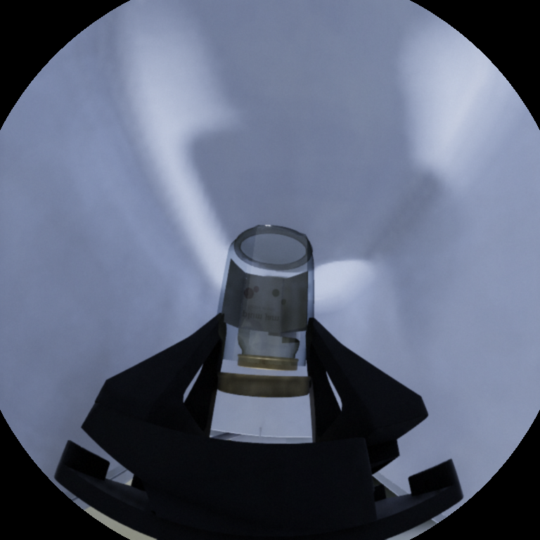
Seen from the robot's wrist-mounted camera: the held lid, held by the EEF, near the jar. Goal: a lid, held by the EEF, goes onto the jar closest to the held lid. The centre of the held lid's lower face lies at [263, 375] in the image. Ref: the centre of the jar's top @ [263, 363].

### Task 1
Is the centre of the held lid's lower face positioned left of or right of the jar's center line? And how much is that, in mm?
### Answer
0.7 mm right
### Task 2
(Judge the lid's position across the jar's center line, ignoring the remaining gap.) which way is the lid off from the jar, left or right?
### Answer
right
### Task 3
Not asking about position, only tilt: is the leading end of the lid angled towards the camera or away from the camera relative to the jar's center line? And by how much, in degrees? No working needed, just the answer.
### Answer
4 deg away
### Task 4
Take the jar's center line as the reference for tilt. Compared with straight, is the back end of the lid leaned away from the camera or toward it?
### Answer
Toward the camera
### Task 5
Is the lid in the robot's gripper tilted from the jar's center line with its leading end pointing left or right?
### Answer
Left
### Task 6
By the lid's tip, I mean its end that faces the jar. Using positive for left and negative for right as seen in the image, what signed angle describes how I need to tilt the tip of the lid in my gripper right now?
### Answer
-2°
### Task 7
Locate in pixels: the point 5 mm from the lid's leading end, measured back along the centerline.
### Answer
[263, 385]
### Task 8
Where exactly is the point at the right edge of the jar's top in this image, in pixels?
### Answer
[305, 366]
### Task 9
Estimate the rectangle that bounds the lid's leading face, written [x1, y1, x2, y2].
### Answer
[217, 371, 310, 376]
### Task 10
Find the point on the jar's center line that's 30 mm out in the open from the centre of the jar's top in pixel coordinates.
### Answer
[258, 421]
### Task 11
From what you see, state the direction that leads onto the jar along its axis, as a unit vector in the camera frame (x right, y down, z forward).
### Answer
[0.08, -0.90, 0.43]
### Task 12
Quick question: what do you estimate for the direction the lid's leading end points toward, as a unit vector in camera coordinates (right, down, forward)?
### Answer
[0.04, -0.87, 0.49]
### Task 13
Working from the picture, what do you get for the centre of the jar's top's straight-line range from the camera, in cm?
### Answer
10.6 cm
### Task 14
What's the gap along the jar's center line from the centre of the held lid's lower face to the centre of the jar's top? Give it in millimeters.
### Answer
6.4 mm
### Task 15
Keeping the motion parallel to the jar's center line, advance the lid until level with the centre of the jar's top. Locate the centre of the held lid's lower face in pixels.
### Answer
[264, 363]
